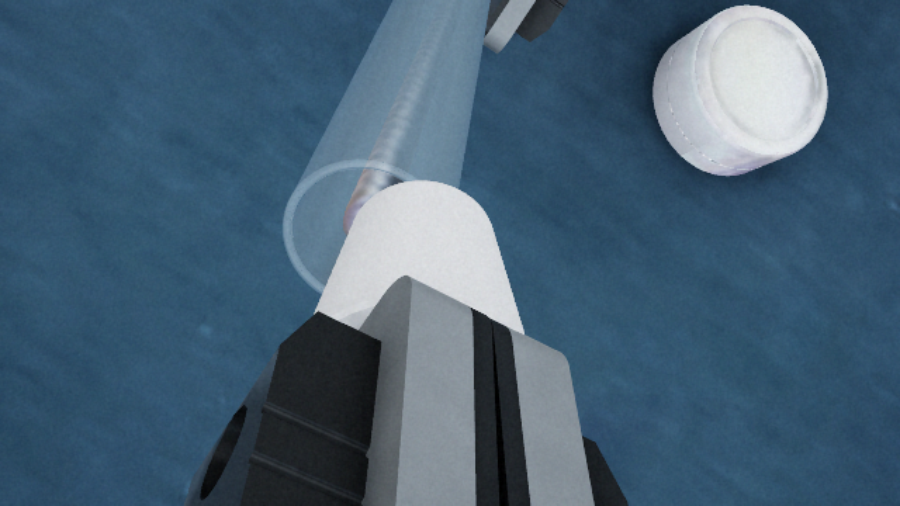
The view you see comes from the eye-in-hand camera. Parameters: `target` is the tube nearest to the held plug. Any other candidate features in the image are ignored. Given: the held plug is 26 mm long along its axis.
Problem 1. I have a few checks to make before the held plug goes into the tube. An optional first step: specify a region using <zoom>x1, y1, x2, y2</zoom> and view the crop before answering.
<zoom>180, 0, 660, 480</zoom>
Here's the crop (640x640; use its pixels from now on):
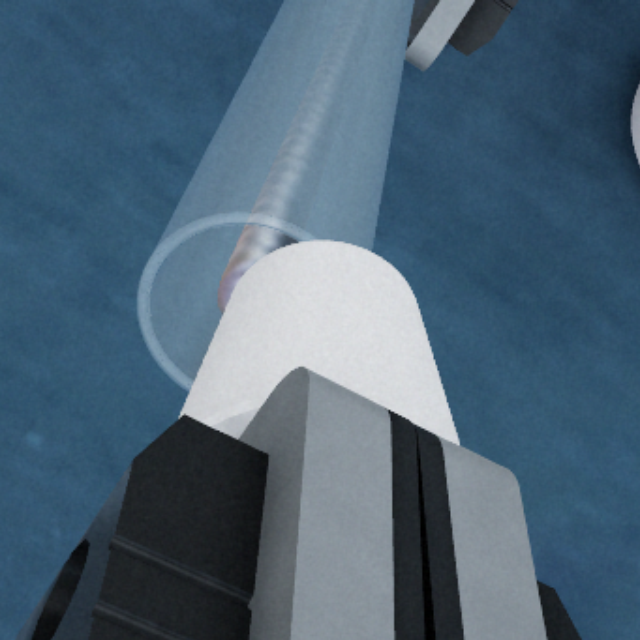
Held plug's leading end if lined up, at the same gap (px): (217, 413)
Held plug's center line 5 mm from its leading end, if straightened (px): (317, 352)
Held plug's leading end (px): (323, 321)
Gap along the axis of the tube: 17.0 mm

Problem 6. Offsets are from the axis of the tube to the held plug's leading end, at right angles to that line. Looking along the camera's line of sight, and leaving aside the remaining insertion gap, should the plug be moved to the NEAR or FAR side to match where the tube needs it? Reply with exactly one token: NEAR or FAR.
FAR
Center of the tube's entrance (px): (247, 318)
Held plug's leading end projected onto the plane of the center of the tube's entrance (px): (341, 234)

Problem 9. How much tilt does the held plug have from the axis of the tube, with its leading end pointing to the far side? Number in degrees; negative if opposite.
-2.4

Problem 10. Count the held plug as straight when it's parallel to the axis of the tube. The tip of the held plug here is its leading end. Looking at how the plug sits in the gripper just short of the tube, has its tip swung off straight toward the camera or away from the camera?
Its tip has swung 2.4° toward the camera.

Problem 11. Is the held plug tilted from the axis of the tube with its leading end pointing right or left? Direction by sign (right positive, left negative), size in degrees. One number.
-4.4
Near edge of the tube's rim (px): (269, 230)
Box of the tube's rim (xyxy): [148, 226, 346, 402]
